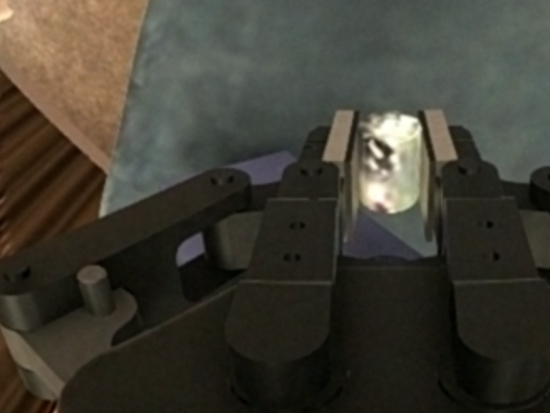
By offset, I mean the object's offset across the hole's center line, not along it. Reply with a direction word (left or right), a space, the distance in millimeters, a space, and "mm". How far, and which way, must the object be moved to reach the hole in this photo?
right 2.1 mm

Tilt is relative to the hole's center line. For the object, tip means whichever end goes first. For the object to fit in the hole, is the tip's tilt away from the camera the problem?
Yes

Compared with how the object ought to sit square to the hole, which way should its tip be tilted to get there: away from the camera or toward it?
Toward it

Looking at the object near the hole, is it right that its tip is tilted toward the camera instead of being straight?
No

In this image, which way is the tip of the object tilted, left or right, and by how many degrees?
Right, 3.6 degrees

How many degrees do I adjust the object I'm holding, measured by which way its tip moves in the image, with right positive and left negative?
-3.6°

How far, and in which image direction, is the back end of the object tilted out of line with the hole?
3.6° to the left
